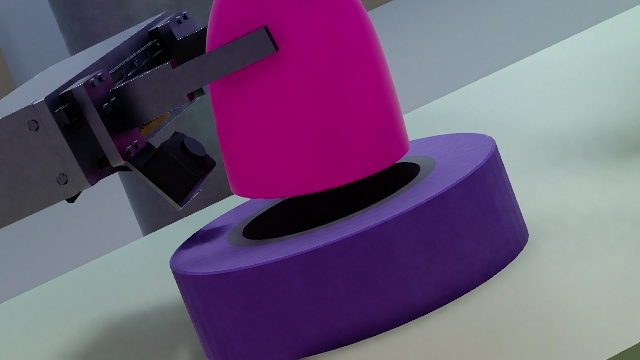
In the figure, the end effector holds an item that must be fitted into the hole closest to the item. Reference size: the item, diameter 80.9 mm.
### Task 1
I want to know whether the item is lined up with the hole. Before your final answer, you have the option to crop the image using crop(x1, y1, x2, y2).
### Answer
crop(140, 0, 460, 320)
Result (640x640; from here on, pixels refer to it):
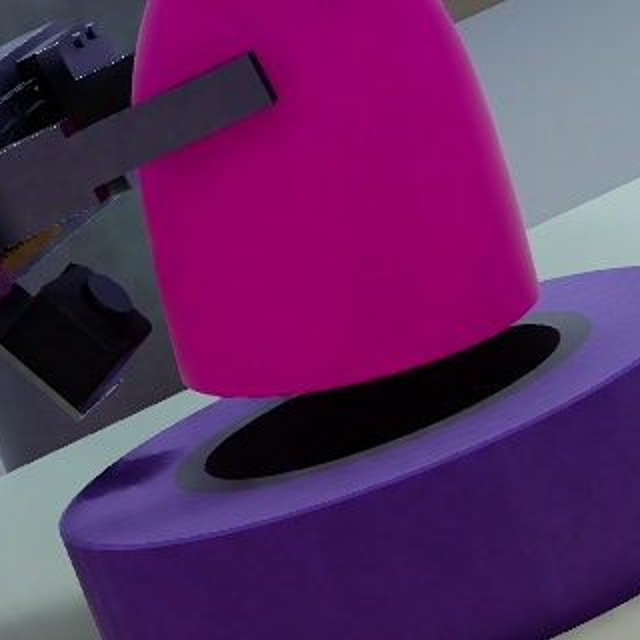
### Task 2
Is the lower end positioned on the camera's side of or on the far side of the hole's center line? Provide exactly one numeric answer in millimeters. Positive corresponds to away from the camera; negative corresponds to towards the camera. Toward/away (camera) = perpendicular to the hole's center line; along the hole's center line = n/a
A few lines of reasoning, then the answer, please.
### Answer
Lower end at [361, 335], hole at [382, 400]
Gap along the axis ≈ 15.5 mm
Pushed straight in, it lands at [385, 399]
Its miss has a component of 0.8 px towards the camera
Scale that way ≈ 0.95 px/mm
Offset = 0.8 / 0.95 = 0.8 mm
So: -0.8
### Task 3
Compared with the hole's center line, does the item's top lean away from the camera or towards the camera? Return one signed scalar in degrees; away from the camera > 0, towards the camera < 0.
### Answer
-3
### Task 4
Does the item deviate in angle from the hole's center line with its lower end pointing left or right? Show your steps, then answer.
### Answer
Lower end at [361, 335]
50 mm back along its center line: [306, 117]
If it were straight, that would be at [280, 124]
The difference has a component of 26.8 px right
At about 4.62 px/mm, that's 26.8 / 4.62 = 5.8 mm
Its top leans asin(5.8 / 50) = 7° that way, so its lower end points left
So: left
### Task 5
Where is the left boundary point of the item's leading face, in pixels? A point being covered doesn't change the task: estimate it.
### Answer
[181, 381]
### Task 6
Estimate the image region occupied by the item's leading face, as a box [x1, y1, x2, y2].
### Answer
[181, 274, 540, 399]
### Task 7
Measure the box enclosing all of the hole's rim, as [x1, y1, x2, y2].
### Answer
[204, 324, 560, 479]
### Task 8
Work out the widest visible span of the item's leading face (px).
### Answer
370 px
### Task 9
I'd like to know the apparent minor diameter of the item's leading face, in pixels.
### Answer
90 px
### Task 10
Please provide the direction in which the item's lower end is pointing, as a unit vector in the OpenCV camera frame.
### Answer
[0.24, 0.94, 0.25]
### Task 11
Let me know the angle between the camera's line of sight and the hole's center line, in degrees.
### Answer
78°
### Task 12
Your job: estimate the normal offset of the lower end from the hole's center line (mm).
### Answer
1.2 mm
